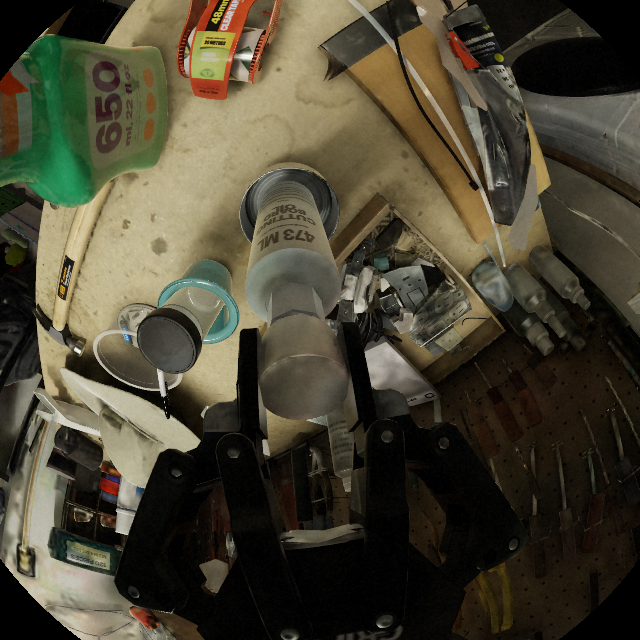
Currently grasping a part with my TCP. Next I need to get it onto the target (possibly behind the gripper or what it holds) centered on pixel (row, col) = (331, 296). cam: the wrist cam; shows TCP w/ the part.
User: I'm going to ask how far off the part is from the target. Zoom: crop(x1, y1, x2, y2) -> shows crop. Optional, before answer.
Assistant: crop(190, 270, 360, 440)
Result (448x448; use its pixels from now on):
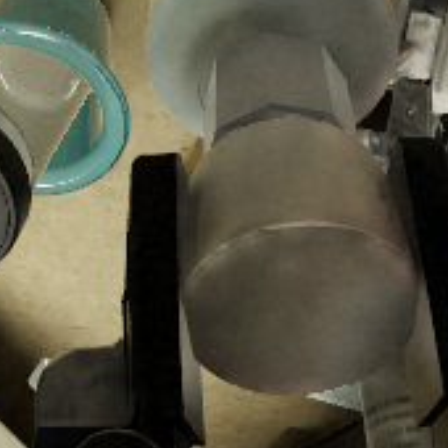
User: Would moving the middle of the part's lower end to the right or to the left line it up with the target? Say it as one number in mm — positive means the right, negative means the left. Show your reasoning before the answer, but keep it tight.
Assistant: Leading end at (287, 206), target at (281, 163)
Gap along the axis ≈ 11.2 mm
Pushed straight on, it lands at (282, 156)
Its miss has a component of 1.8 px to the right
Scale that way ≈ 5.91 px/mm
Offset = 1.8 / 5.91 = 0.3 mm
=> -0.3
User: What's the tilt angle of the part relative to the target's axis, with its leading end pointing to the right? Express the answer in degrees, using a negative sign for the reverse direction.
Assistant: -1
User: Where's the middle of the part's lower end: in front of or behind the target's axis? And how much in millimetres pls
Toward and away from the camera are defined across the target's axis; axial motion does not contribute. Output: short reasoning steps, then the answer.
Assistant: Leading end at (287, 206), target at (281, 163)
Gap along the axis ≈ 11.2 mm
Pushed straight on, it lands at (282, 156)
Its miss has a component of 6.6 px toward the viewer
Scale that way ≈ 4.17 px/mm
Offset = 6.6 / 4.17 = 1.6 mm
=> In front, 1.6 mm
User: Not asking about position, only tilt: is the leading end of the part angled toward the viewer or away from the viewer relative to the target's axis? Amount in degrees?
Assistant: Away, 12°
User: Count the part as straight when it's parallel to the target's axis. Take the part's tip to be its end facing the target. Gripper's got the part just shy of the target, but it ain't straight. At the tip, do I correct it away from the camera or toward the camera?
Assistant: Toward
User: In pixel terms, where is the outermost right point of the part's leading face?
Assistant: (388, 195)
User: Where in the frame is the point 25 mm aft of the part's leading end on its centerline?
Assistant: (301, 319)
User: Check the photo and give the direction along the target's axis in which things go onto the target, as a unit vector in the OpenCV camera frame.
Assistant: [-0.12, -0.68, 0.72]
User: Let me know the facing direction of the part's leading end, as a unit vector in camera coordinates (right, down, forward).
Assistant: [-0.13, -0.51, 0.85]
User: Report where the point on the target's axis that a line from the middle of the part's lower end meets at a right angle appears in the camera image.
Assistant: (285, 212)
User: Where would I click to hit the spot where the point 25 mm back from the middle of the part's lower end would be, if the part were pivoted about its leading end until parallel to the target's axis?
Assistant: (300, 343)
